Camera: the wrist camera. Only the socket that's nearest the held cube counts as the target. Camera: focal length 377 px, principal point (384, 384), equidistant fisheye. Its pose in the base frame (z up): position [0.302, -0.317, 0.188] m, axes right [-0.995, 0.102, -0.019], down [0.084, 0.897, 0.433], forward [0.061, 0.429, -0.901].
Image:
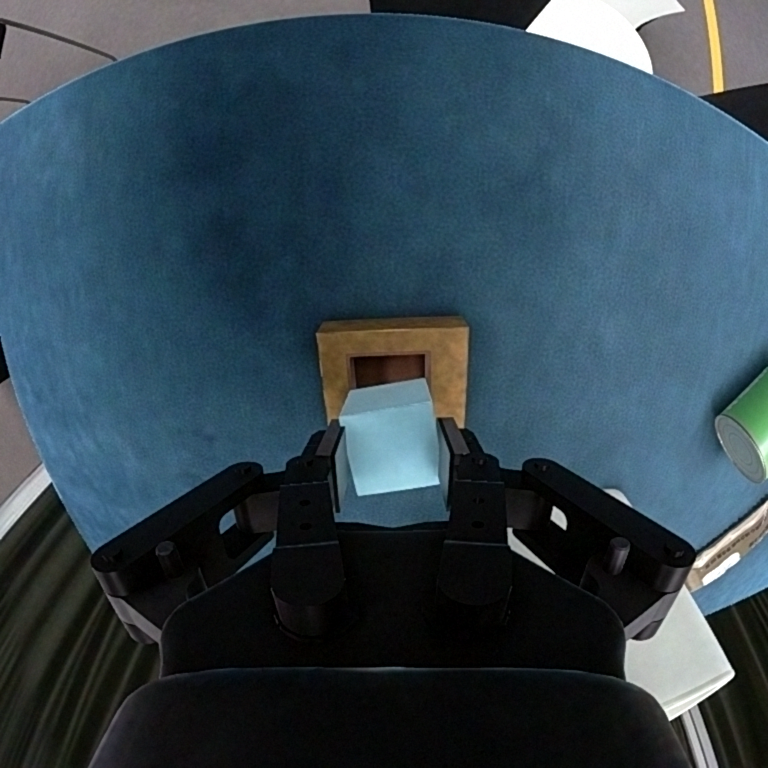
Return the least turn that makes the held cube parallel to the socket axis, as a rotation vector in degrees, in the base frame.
[-11, 0, 0]

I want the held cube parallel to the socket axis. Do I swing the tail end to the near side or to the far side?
far side

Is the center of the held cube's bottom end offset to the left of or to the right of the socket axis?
right

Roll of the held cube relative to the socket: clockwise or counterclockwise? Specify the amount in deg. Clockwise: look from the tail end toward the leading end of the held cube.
counterclockwise, 8 degrees

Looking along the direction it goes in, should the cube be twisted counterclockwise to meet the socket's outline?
No.

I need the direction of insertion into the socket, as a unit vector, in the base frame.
[0.00, 0.00, -1.00]

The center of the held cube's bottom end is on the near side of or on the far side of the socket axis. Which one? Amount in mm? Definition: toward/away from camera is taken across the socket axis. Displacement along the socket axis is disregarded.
far side, 8.1 mm

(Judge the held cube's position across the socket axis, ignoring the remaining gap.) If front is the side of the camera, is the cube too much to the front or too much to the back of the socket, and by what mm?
Too much to the back, 8.1 mm.

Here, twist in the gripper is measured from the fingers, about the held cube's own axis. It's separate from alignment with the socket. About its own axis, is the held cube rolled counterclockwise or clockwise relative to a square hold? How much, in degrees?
counterclockwise, 9 degrees

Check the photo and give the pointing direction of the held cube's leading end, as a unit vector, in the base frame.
[0.01, 0.19, -0.98]

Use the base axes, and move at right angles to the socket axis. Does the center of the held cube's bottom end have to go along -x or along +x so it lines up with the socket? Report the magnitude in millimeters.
+x, 1.0 mm

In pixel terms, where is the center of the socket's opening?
(390, 390)

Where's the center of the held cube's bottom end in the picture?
(393, 419)

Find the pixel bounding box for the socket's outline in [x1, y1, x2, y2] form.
[349, 353, 427, 423]

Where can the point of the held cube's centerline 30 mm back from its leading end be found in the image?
(393, 445)

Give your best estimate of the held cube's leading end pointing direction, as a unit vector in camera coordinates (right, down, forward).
[0.03, -0.26, 0.97]

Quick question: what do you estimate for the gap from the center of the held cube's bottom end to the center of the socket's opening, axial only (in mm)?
14.6 mm

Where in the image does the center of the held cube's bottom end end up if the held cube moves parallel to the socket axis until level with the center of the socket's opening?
(393, 404)

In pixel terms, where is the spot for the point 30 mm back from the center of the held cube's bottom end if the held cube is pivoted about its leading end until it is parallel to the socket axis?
(393, 457)
